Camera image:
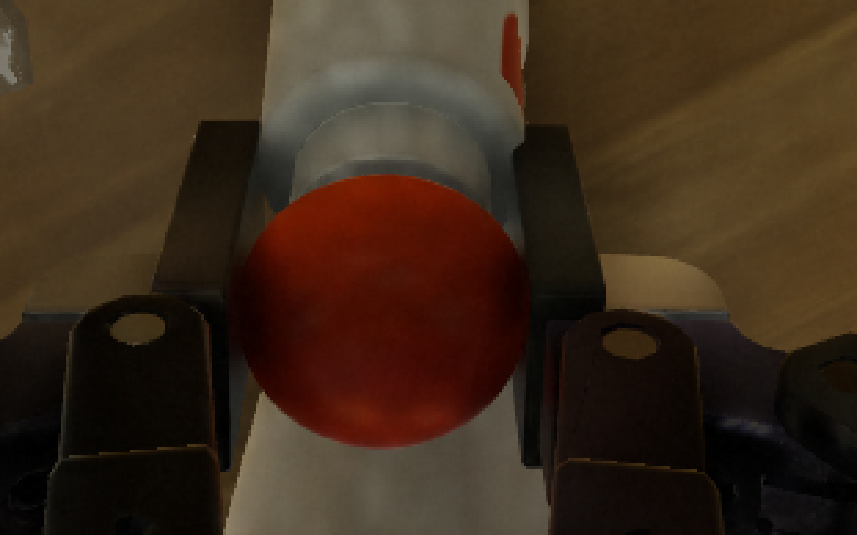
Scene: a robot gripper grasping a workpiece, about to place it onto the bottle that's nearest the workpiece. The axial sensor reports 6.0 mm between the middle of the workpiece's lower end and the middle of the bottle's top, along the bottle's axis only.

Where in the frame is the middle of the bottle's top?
[388, 239]
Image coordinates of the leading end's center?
[383, 294]
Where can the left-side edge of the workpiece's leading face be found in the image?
[240, 290]
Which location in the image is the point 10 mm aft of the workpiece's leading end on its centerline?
[382, 354]
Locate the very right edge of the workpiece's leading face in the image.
[525, 299]
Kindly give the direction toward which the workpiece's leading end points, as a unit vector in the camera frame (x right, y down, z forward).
[-0.04, -0.42, 0.91]
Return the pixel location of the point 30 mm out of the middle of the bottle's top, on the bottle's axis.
[377, 459]
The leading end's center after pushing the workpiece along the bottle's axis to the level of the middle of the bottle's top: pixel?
[386, 256]
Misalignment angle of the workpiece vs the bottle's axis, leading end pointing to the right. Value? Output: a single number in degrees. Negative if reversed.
-1
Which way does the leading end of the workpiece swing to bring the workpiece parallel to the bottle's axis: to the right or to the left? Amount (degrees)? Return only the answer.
right, 1°
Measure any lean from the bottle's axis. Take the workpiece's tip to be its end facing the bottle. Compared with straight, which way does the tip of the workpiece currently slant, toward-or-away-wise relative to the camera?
Away from the camera
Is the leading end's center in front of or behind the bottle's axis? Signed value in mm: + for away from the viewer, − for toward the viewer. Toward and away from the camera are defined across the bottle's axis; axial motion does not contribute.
2.4
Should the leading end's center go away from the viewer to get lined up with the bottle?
no
